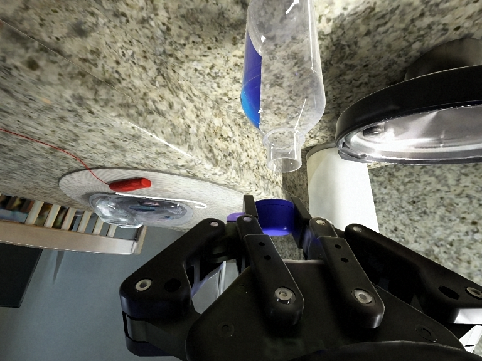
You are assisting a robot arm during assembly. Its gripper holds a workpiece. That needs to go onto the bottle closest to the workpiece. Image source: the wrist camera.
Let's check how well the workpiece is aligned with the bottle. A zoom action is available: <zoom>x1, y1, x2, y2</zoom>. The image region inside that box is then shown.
<zoom>200, 130, 330, 260</zoom>
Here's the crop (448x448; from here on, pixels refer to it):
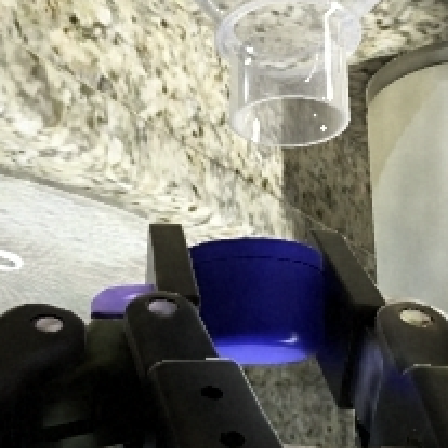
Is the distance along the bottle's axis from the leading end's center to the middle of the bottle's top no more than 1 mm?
No
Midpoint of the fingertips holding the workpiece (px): [238, 268]
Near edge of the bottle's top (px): [290, 92]
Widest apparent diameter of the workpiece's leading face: 145 px
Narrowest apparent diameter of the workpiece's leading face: 41 px
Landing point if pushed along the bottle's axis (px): [249, 136]
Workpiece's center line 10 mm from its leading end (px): [249, 306]
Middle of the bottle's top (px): [288, 121]
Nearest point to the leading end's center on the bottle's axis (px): [291, 249]
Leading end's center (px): [248, 258]
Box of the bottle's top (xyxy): [229, 93, 349, 146]
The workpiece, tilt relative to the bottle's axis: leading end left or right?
Left
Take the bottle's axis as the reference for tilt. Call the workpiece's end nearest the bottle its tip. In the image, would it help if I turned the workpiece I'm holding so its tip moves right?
Yes
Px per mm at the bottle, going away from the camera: 2.1
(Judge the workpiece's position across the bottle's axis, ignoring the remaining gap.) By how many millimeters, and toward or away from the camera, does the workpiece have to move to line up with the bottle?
7 mm toward the camera.
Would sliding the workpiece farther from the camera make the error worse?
Yes
